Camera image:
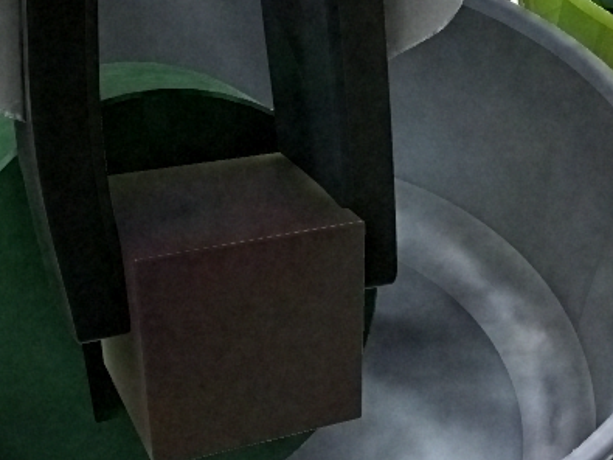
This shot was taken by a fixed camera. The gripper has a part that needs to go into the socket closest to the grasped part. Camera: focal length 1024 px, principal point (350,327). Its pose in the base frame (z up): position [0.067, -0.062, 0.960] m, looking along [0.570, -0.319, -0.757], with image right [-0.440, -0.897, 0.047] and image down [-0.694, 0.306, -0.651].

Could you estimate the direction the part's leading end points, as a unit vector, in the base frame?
[0.94, -0.02, -0.34]
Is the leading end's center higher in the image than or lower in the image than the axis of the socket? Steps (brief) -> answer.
Leading end at (191,258), socket at (174,319)
Gap along the axis ≈ 8.0 mm
Pushed straight in, it lands at (173,239)
Its miss has a component of 79.9 px toward the top of the picture
Scale that way ≈ 6.83 px/mm
Offset = 79.9 / 6.83 = 11.7 mm
So: Higher
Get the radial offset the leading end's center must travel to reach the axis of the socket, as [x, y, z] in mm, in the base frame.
[-4.5, 2.4, -10.5]
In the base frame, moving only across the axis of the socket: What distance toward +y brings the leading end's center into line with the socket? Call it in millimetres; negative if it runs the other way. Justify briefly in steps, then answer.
Move to the right ≈ -0.8 mm, along [-0.06, -0.99, -0.13]
Move toward the bottom of the picture ≈ 11.7 mm, along [-0.39, 0.14, -0.91]
y: -0.8 × -0.99 + 11.7 × 0.14 = 2.4 mm
So: 2.4
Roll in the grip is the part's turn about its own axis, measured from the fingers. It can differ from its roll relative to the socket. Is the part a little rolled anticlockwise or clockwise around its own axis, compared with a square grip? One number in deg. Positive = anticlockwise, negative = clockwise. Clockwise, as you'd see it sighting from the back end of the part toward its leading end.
-1
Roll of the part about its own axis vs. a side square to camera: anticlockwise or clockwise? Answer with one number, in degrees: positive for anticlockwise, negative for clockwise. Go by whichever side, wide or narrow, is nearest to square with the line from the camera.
-30
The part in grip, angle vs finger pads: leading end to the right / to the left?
Left
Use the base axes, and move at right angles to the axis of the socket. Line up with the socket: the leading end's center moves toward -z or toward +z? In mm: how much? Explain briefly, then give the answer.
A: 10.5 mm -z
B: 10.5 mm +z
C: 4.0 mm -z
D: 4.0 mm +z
Move to the right ≈ -0.8 mm, along [-0.06, -0.99, -0.13]
Move toward the bottom of the picture ≈ 11.7 mm, along [-0.39, 0.14, -0.91]
z: -0.8 × -0.13 + 11.7 × -0.91 = -10.5 mm
So: A
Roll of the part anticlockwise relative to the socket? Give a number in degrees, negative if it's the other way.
-1
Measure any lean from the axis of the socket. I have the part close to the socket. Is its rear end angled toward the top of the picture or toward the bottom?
Bottom
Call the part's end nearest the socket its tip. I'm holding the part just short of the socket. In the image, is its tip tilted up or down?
Up
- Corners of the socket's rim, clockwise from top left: (66,250), (254,215), (268,379), (95,423)
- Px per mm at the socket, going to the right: 7.1
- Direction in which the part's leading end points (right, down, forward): [-0.42, -0.43, 0.80]
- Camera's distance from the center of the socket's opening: 14.4 cm
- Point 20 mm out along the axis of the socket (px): (220,380)
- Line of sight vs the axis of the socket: 28 degrees
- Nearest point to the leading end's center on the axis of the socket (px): (191,342)
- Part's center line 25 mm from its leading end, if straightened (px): (259,333)
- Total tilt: 3 degrees
